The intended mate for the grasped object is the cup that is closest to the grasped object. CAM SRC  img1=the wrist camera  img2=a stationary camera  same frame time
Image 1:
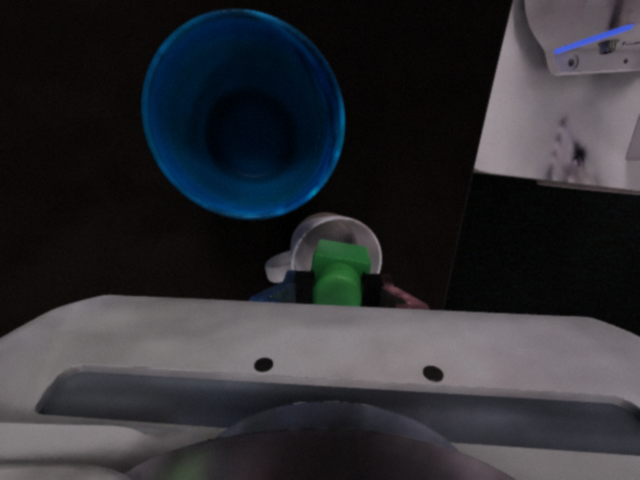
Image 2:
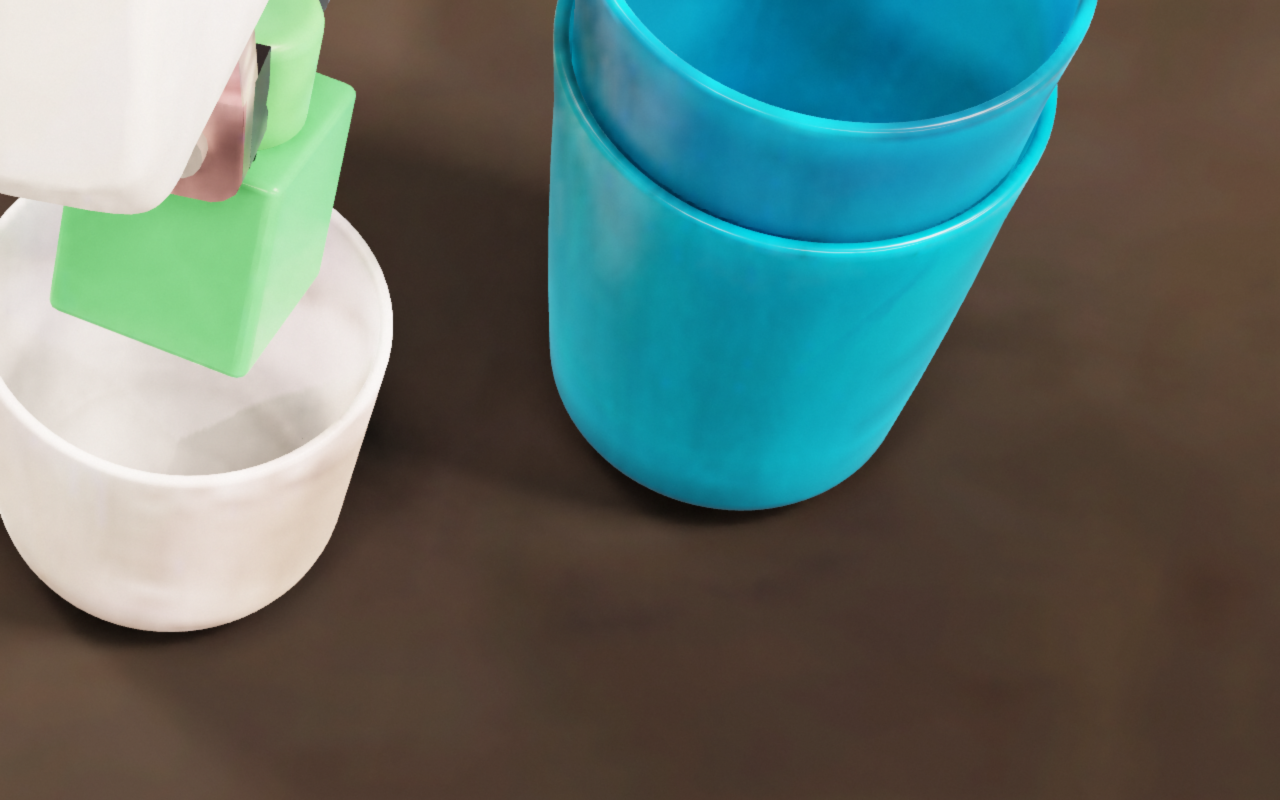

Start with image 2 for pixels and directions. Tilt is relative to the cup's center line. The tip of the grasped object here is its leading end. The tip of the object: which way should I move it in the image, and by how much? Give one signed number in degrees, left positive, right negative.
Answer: -5°
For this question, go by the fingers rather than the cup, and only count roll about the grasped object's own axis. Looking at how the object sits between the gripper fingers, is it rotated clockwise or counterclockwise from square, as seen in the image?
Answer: Clockwise
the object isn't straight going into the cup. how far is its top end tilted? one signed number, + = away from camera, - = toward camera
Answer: +15°
